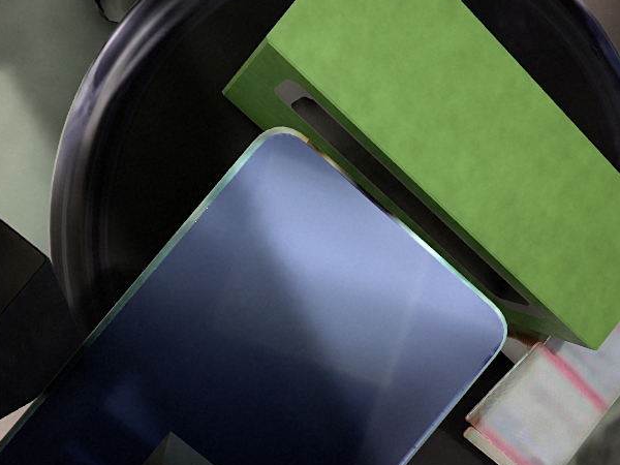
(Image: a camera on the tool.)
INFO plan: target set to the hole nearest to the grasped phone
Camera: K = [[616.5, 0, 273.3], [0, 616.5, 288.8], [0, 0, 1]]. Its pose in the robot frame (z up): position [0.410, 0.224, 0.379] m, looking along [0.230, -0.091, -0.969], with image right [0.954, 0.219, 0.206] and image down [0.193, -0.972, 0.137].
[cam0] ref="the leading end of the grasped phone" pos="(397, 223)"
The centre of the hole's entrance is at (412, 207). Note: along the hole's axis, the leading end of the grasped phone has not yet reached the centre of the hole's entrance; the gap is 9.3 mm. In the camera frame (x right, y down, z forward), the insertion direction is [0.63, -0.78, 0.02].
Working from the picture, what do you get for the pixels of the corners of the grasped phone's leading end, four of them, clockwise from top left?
(291, 120), (512, 317), (489, 312), (285, 131)

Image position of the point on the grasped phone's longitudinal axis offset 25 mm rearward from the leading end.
(335, 297)

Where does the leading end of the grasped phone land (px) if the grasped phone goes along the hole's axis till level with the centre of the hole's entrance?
(420, 195)

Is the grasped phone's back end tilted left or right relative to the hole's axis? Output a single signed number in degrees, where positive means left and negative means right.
+1.2

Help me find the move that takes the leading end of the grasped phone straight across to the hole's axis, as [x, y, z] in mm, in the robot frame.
[4.6, -2.4, -12.9]

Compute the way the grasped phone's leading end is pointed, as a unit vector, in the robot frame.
[0.47, 0.88, 0.01]

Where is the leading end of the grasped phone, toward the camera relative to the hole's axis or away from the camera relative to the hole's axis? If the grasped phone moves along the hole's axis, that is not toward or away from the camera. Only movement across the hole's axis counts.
toward

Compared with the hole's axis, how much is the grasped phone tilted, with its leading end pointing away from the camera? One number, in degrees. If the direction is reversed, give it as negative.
-0.1

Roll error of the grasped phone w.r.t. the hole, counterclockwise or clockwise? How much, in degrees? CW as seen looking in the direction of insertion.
counterclockwise, 8.0 degrees

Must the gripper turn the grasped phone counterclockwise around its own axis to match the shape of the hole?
no

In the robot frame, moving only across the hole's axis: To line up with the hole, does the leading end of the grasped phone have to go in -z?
yes

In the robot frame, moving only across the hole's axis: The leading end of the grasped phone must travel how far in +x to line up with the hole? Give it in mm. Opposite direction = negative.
+5

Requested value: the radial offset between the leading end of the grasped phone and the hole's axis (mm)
14 mm
